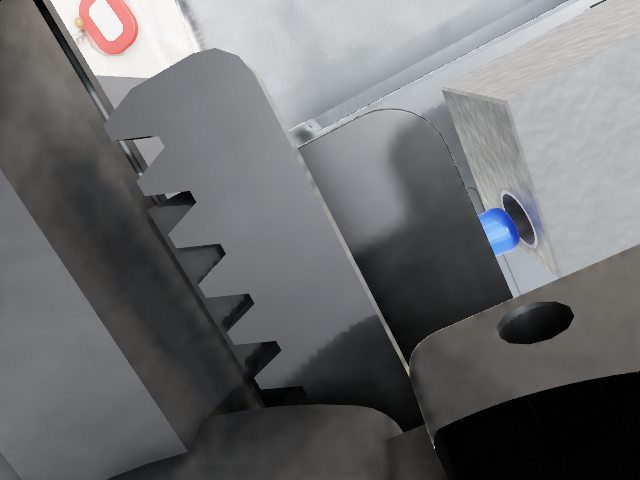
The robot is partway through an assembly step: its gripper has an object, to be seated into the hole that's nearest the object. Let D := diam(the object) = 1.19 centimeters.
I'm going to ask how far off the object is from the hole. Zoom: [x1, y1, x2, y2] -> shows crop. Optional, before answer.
[450, 180, 550, 280]
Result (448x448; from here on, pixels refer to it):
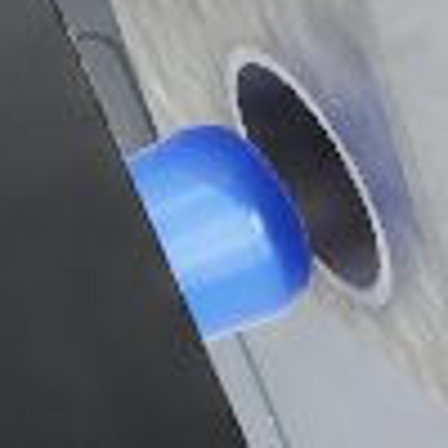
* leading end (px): [269, 203]
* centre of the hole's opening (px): [305, 176]
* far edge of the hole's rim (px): [272, 192]
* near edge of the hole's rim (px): [343, 158]
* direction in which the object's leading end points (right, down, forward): [0.89, -0.44, -0.13]
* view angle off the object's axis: 75 deg
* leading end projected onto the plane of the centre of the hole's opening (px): [294, 191]

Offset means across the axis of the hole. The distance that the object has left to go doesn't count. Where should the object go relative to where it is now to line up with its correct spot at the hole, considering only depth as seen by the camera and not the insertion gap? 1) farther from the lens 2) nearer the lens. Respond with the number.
2

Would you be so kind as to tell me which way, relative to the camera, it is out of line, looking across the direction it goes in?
Away from the camera

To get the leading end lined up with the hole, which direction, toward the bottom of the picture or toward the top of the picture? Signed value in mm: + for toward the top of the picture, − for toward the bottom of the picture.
0.5
